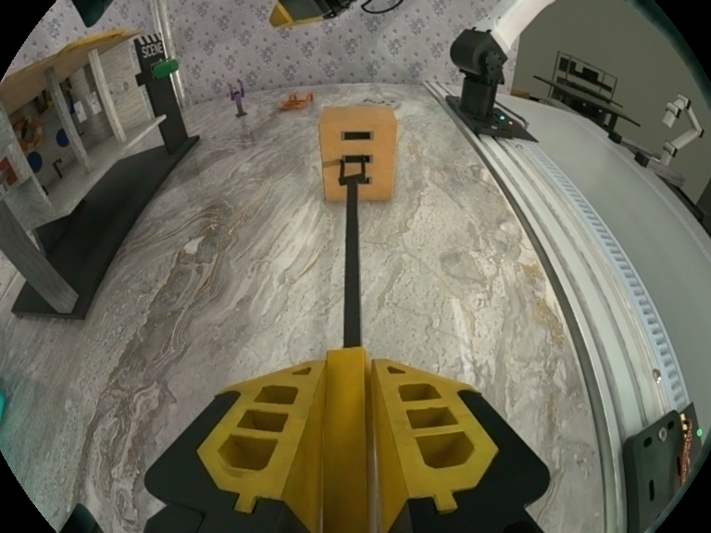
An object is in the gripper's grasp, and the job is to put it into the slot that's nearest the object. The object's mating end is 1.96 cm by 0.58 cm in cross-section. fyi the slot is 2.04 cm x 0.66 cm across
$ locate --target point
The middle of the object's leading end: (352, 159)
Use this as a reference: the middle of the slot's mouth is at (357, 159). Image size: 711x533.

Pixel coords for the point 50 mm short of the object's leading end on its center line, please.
(352, 192)

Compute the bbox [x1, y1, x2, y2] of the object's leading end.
[339, 154, 365, 165]

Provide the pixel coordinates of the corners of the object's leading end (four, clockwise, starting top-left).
(339, 158), (363, 154), (365, 160), (341, 165)

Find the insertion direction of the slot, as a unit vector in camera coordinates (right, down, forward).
[-0.01, -0.76, 0.65]

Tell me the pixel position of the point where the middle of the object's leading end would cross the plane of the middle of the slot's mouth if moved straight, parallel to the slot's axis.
(352, 159)

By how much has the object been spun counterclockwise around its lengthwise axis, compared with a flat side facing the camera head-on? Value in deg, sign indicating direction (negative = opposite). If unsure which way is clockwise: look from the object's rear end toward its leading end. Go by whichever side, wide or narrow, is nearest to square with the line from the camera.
13

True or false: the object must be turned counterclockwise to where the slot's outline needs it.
False

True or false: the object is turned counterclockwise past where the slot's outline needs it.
True

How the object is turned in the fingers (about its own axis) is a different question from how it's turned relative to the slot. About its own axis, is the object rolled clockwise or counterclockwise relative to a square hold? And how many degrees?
Counterclockwise, 13°
